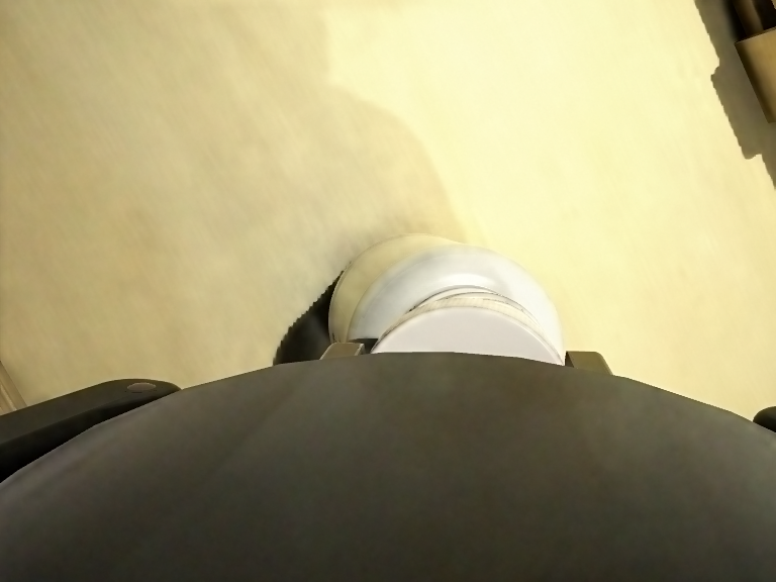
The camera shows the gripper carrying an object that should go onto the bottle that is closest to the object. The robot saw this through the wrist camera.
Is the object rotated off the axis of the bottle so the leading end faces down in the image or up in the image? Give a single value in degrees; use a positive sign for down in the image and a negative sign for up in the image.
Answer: -1
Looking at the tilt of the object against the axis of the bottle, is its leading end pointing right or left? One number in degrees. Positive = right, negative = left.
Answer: 13
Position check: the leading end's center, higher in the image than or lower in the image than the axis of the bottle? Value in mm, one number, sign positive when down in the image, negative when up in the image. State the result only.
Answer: -1
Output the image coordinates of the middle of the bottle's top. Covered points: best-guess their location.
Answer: (480,376)
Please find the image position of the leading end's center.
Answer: (463,402)
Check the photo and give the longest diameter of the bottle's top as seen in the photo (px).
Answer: 156 px
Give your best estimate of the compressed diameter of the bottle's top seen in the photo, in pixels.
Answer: 149 px
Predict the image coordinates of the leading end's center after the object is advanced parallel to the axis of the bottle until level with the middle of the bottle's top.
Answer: (435,372)
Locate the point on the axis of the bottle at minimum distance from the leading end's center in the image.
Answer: (515,407)
